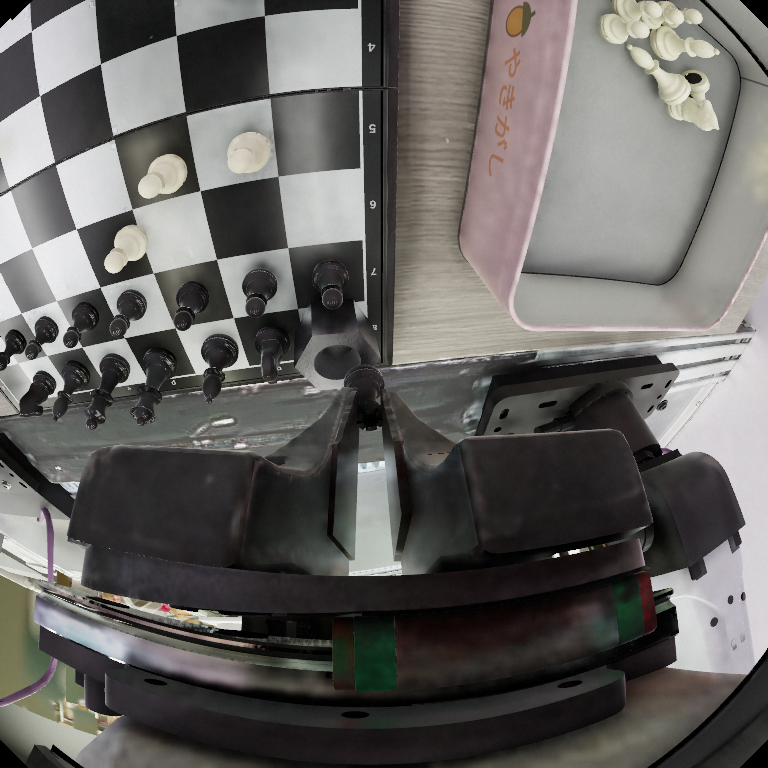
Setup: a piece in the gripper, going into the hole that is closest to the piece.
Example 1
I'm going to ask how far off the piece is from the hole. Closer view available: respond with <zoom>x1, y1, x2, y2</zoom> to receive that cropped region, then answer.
<zoom>300, 300, 460, 460</zoom>
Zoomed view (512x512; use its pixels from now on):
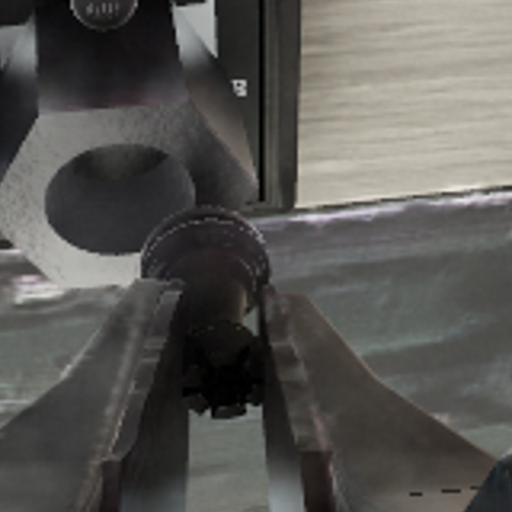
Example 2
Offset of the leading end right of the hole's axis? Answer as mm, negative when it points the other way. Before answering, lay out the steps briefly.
Leading end at [202, 256], hole at [119, 202]
Gap along the axis ≈ 6.9 mm
Pushed straight in, it lands at [196, 222]
Its miss has a component of 72.9 px right
Scale that way ≈ 7.1 px/mm
Offset = 72.9 / 7.1 = 10.3 mm
So: 10.3
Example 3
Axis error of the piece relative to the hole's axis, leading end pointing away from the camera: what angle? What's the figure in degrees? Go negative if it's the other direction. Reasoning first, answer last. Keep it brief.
If it were straight, the piece would be seen about 46° from end-on
It's seen about 35° from end-on
Its tail end leans 46 - 35 = 11° towards the camera, so its leading end points away from the camera
So: 11
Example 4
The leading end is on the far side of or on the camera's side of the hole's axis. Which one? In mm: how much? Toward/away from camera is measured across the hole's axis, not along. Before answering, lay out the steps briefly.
Leading end at [202, 256], hole at [119, 202]
Gap along the axis ≈ 6.9 mm
Pushed straight in, it lands at [196, 222]
Its miss has a component of 31.4 px away from the camera
Scale that way ≈ 5.14 px/mm
Offset = 31.4 / 5.14 = 6.1 mm
So: 6.1 mm to the far side
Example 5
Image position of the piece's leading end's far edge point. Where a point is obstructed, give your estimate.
[208, 306]
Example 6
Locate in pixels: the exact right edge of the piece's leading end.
[264, 248]
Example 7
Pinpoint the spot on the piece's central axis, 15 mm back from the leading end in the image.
[214, 323]
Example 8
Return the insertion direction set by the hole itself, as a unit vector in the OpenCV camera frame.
[-0.17, -0.72, 0.68]
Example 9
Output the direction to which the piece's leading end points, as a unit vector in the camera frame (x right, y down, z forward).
[-0.15, -0.58, 0.80]
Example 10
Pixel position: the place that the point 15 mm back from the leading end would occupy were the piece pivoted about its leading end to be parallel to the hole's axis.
[217, 338]
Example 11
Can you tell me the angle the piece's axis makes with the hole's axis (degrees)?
11
